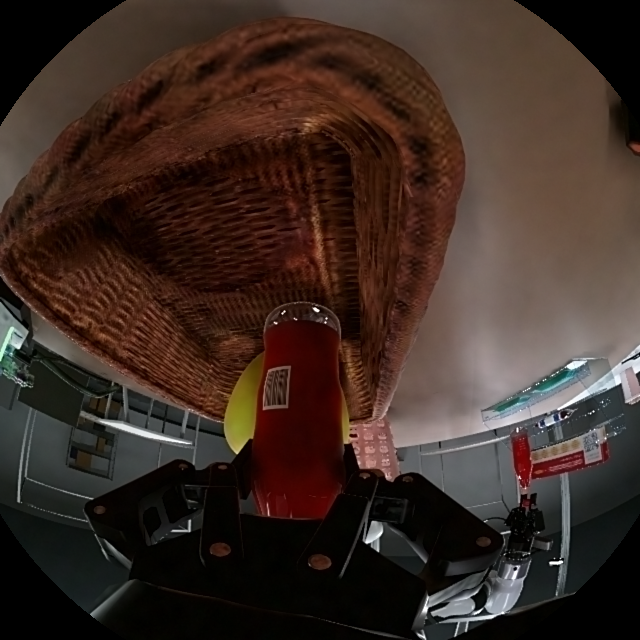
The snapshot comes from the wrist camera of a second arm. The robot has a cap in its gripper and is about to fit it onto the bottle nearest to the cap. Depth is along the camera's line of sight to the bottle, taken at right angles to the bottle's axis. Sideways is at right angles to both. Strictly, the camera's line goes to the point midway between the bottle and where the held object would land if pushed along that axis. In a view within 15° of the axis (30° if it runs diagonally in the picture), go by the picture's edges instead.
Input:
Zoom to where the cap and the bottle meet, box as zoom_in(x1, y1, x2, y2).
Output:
zoom_in(470, 460, 570, 560)
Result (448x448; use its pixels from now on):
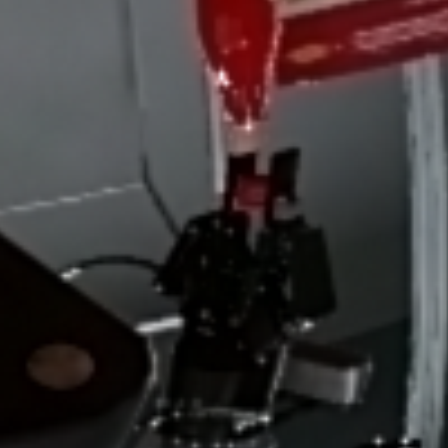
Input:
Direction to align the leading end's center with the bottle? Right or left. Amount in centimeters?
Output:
Hard to tell from this view: somewhere between 1.10 cm left and 0.10 cm right. I'd look again from closer, or from another side.
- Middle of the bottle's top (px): (248, 149)
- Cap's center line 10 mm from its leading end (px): (257, 193)
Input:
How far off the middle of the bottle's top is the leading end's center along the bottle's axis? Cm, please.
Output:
Can't tell exactly at this size: probably 0.00 to 3.20 cm. A closer look would settle it.
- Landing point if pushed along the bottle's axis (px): (259, 148)
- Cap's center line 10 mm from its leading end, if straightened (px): (261, 192)
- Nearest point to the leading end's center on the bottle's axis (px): (249, 178)
